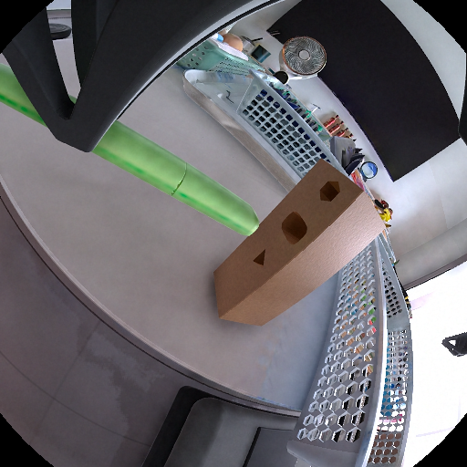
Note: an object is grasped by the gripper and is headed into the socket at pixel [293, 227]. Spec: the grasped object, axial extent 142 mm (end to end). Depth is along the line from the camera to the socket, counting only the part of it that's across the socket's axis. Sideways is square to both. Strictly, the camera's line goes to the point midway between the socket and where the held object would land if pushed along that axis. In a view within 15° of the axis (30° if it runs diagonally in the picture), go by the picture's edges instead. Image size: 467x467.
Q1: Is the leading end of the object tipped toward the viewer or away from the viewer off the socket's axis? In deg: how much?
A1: Away, 4°

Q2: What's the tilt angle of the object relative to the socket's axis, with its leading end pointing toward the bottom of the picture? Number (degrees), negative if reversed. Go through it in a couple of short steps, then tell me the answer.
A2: Leading end at (251, 222)
50 mm back along its center line: (148, 160)
If it were straight, that would be at (145, 165)
The difference has a component of 6.1 px toward the top of the picture
At about 2.87 px/mm, that's 6.1 / 2.87 = 2.1 mm
Its back end leans asin(2.1 / 50) = 2° that way, so its leading end points toward the bottom of the picture
Answer: 2

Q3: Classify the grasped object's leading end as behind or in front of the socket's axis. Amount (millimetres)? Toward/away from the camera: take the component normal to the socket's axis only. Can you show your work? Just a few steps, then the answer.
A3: Leading end at (251, 222), socket at (293, 227)
Gap along the axis ≈ 20.5 mm
Pushed straight in, it lands at (282, 240)
Its miss has a component of 2.9 px away from the viewer
Scale that way ≈ 1.36 px/mm
Offset = 2.9 / 1.36 = 2.1 mm
Answer: Behind, 2.1 mm

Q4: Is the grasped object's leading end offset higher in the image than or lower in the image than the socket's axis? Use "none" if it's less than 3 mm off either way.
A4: Lower
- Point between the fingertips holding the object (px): (89, 126)
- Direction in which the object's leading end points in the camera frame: [0.74, 0.41, 0.54]
